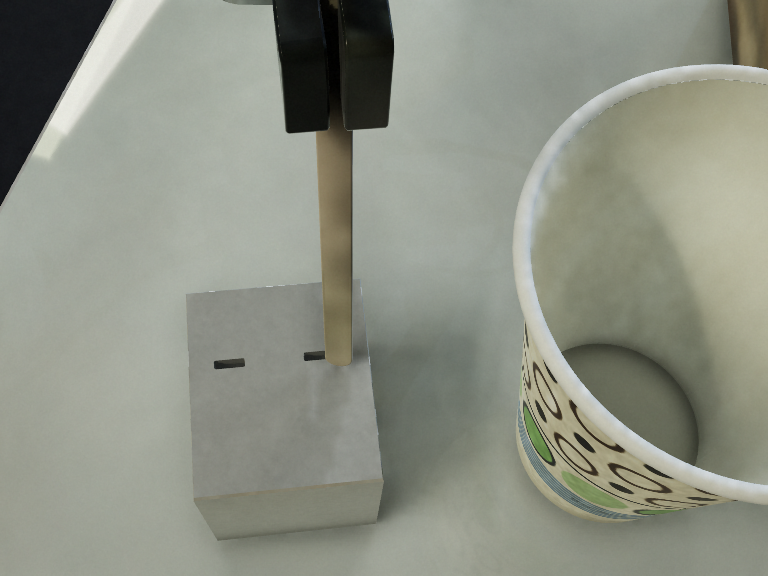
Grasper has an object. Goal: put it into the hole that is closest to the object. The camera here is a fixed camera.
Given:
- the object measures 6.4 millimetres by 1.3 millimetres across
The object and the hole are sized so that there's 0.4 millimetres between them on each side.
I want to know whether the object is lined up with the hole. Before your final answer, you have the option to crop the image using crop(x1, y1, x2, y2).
crop(280, 310, 400, 430)
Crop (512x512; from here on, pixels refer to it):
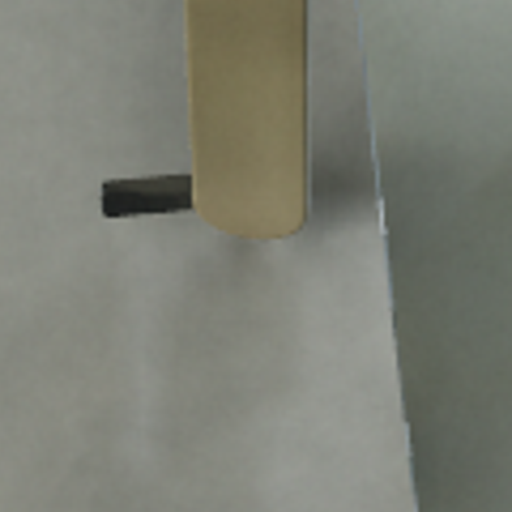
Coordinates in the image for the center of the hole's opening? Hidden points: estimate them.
x=166, y=194
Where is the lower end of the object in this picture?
x=251, y=230
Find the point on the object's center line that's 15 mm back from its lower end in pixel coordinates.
x=248, y=84
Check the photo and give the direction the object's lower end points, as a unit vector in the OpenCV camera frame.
[-0.03, 0.57, 0.82]
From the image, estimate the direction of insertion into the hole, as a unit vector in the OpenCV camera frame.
[-0.04, 0.41, 0.91]
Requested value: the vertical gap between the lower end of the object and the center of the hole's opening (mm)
0.6 mm
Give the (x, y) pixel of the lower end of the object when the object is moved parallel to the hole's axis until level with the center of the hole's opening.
x=251, y=234
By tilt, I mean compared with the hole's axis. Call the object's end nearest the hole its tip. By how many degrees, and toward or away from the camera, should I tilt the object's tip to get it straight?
11 degrees, away from the camera.
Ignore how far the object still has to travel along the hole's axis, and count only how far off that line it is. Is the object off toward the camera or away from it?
toward
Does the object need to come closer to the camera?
No.
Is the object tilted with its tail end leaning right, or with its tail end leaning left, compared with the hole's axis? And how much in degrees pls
0 degrees
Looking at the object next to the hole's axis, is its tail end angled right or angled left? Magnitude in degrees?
0 degrees
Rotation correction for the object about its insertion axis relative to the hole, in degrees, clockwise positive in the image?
-15
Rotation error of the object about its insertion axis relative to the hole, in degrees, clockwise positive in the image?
+15
